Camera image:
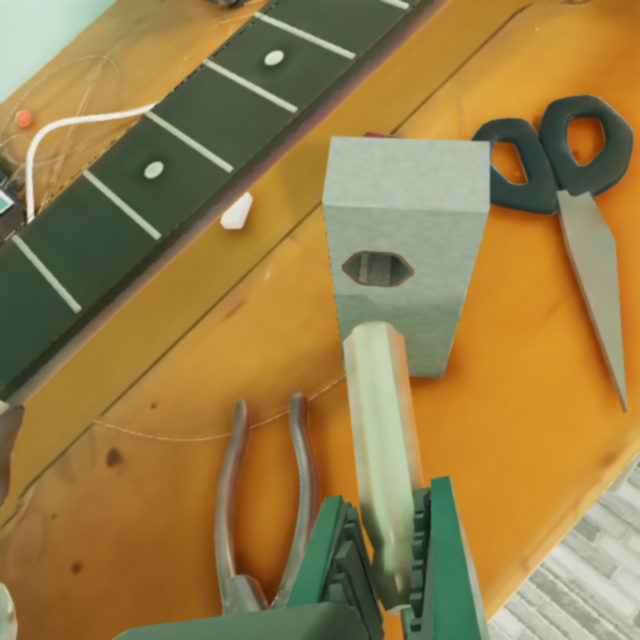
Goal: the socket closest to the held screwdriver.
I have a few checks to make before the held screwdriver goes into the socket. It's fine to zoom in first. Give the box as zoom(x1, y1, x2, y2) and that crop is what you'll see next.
zoom(230, 220, 570, 560)
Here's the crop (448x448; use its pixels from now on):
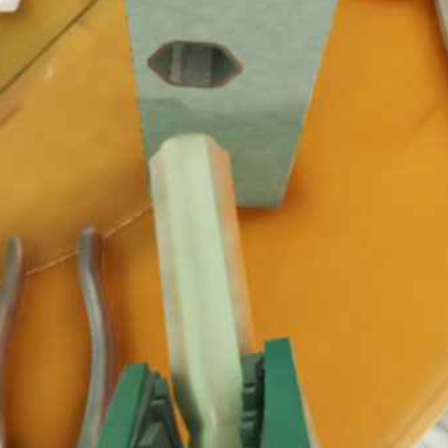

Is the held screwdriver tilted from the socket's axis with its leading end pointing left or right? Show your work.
Leading end at (187, 147)
50 mm back along its center line: (220, 393)
If it were straight, that would be at (163, 406)
The difference has a component of 53.7 px right
At about 5.98 px/mm, that's 53.7 / 5.98 = 9.0 mm
Its rear end leans asin(9.0 / 50) = 10° that way, so its leading end points left
Answer: Left

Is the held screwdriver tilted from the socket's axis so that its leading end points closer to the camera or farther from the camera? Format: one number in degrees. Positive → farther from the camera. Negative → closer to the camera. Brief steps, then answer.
If it were straight, the held screwdriver would be seen about 65° from end-on
It's seen about 54° from end-on
Its rear end leans 65 - 54 = 11° closer to the camera, so its leading end points farther from the camera
Answer: 11

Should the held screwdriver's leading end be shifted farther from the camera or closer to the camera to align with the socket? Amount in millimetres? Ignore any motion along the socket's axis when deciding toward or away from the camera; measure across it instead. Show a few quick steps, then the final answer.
Leading end at (187, 147), socket at (194, 65)
Gap along the axis ≈ 20.0 mm
Pushed straight in, it lands at (194, 61)
Its miss has a component of 4.2 px closer to the camera
Scale that way ≈ 2.42 px/mm
Offset = 4.2 / 2.42 = 1.7 mm
Answer: 1.7 mm farther
